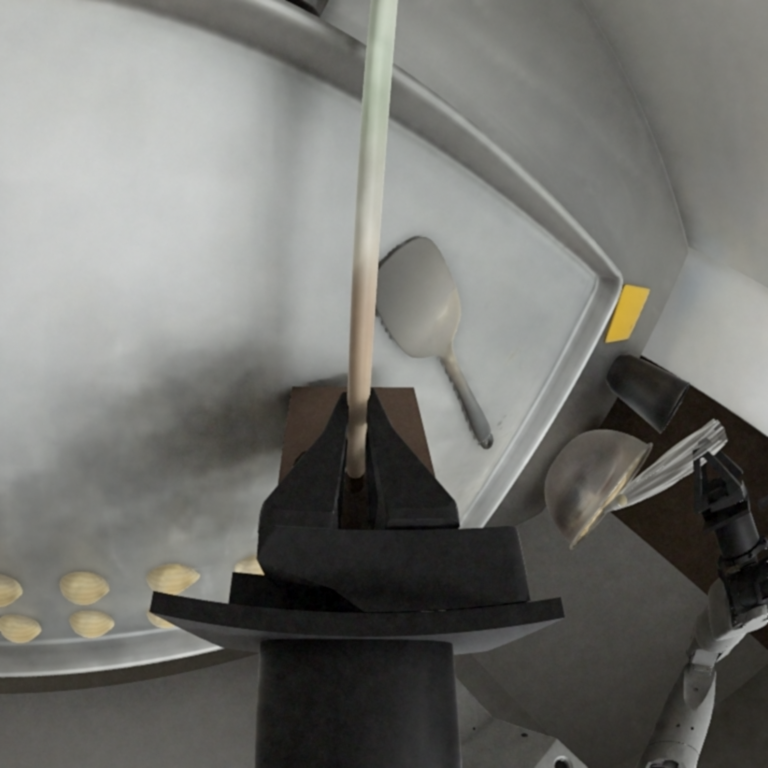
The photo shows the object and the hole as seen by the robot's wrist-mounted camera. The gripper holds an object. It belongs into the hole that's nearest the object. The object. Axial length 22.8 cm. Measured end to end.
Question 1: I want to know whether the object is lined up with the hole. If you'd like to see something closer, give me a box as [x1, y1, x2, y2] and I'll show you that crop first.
[220, 290, 490, 560]
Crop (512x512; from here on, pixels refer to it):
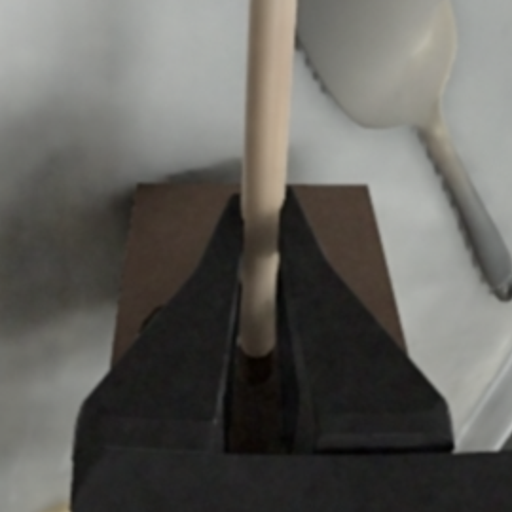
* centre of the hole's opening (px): (258, 343)
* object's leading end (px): (257, 339)
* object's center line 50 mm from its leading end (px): (265, 151)
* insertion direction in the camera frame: [-0.07, 0.81, 0.58]
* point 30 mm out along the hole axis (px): (261, 250)
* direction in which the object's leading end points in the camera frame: [-0.07, 0.88, 0.47]
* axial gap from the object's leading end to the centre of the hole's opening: 1.3 mm
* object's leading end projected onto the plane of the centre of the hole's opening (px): (257, 342)
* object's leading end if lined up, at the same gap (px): (258, 339)
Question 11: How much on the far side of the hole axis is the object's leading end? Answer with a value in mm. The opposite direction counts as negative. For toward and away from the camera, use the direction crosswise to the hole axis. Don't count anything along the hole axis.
0.2
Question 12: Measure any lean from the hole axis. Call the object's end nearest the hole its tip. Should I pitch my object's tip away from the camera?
Yes.
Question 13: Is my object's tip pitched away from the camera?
No.
